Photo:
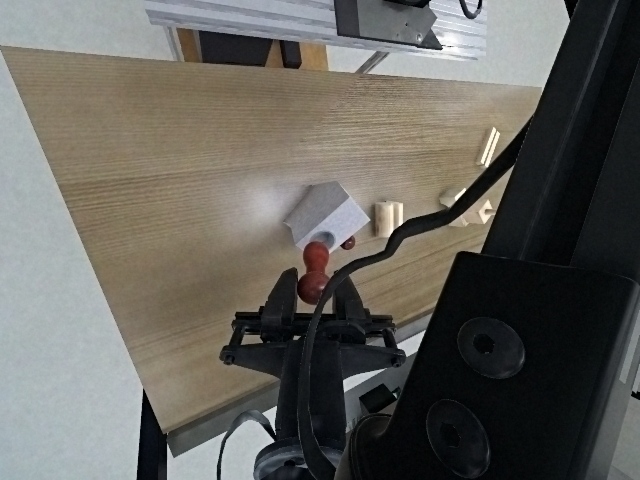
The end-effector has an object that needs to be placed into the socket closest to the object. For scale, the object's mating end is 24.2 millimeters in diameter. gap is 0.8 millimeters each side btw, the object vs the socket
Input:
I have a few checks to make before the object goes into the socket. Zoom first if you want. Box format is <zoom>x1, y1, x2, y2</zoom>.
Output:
<zoom>270, 190, 390, 310</zoom>
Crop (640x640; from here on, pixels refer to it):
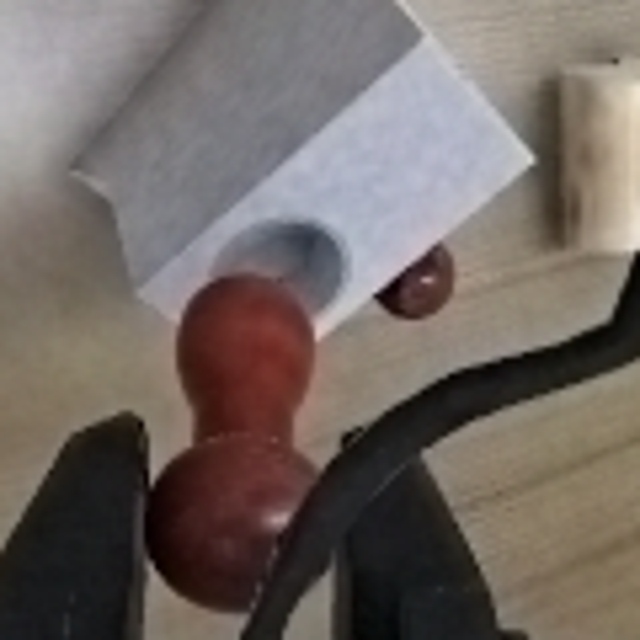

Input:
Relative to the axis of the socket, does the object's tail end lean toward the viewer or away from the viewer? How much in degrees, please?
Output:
Toward, 7°

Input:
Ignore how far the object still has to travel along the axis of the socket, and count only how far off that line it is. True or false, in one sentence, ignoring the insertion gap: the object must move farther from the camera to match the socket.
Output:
True, it must move farther from the camera.

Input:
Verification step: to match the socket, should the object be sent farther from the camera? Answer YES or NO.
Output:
YES

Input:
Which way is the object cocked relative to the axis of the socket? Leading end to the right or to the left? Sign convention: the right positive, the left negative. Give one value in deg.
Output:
12

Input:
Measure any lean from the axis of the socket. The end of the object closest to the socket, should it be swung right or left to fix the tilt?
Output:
It should be swung left.
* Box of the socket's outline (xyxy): [214, 223, 344, 330]
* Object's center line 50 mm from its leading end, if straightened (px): (324, 545)
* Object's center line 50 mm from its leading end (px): (241, 540)
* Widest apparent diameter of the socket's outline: 133 px
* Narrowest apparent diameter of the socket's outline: 102 px
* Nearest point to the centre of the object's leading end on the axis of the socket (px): (305, 340)
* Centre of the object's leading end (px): (246, 326)
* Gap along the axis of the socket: 19.0 mm
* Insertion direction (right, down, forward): [-0.23, -0.58, 0.78]
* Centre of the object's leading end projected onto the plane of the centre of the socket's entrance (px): (224, 263)
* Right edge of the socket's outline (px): (342, 254)
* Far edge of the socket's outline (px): (297, 325)
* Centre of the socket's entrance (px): (280, 278)
